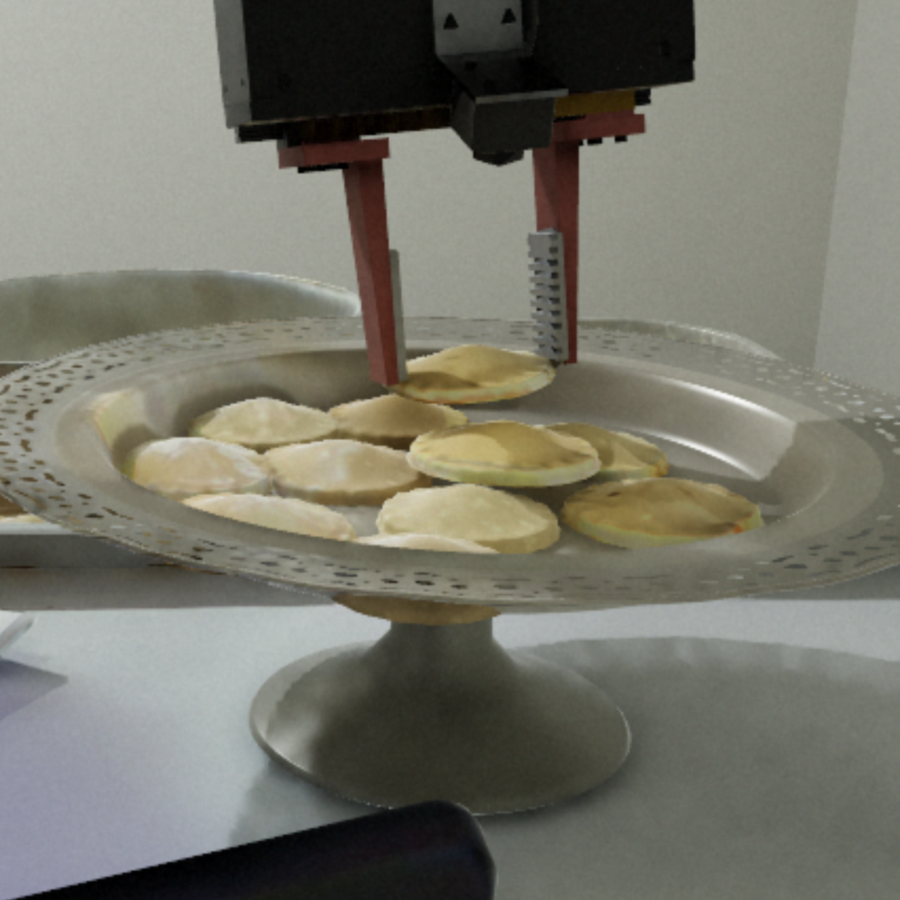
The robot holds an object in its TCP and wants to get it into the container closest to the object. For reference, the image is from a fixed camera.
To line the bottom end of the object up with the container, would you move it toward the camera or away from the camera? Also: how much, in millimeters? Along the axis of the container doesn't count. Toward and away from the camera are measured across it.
Unclear from this view: somewhere between 52.0 mm toward and 41.0 mm toward. I'd look again from closer, or from another side.
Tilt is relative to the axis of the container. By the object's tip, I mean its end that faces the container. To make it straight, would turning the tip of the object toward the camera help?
Yes
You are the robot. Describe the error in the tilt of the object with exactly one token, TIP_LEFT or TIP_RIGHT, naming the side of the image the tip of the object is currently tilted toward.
TIP_RIGHT
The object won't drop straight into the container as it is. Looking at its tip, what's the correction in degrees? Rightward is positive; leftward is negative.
-4°
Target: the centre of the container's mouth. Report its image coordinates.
(456,429)
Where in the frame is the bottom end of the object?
(471,379)
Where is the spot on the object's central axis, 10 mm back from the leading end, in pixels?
(471,349)
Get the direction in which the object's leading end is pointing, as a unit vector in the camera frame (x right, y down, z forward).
[0.07, 0.94, 0.33]
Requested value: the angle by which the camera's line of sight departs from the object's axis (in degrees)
74°
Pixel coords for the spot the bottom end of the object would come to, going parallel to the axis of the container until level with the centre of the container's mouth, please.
(471,392)
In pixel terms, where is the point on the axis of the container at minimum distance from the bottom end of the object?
(457,415)
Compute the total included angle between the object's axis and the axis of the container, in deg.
4°
